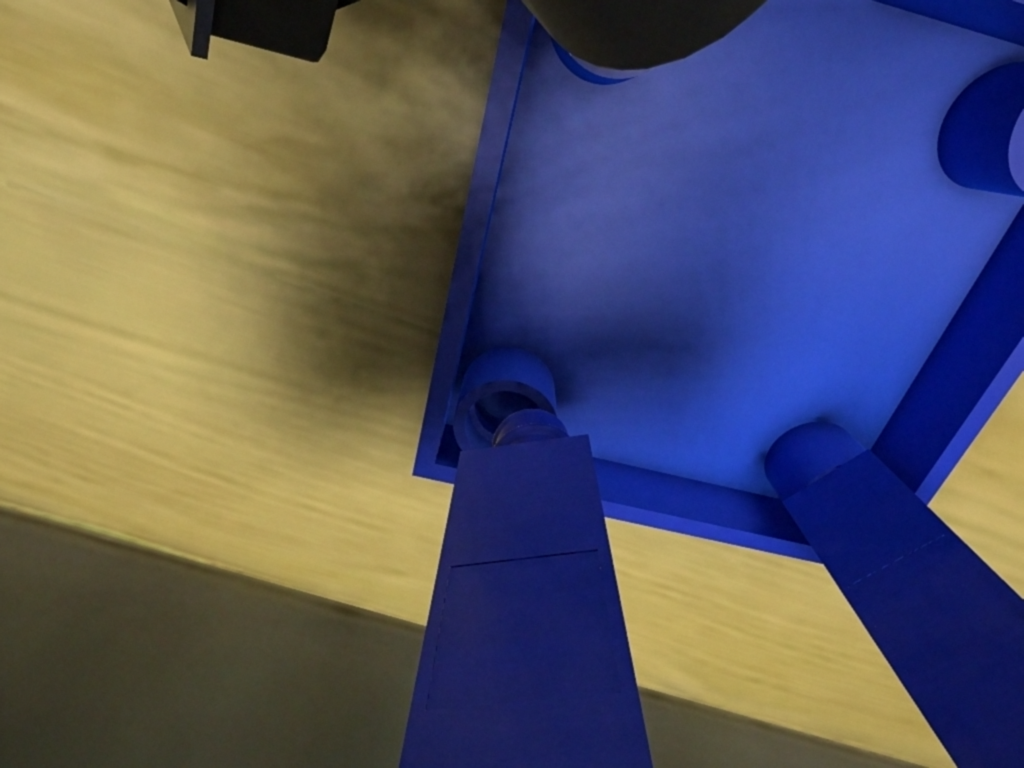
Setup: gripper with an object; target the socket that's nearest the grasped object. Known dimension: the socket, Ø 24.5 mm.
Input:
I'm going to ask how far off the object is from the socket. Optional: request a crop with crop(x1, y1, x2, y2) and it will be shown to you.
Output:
crop(390, 300, 790, 700)
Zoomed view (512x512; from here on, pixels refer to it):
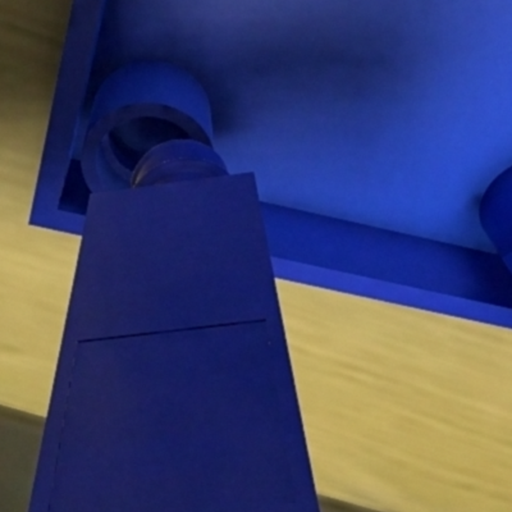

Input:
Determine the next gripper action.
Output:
Shift the object 7.8 mm to the left and 3.4 mm further from the camera. Then slide it straight in.
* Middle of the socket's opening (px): [147, 163]
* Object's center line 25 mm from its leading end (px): [183, 248]
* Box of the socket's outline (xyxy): [95, 116, 199, 207]
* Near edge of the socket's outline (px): [148, 116]
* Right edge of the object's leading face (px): [228, 179]
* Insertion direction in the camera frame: [0.03, -0.43, 0.90]
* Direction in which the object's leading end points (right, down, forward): [0.02, -0.44, 0.90]

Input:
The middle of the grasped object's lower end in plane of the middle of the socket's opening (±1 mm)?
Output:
No
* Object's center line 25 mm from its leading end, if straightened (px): [182, 248]
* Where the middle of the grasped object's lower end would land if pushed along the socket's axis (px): [181, 151]
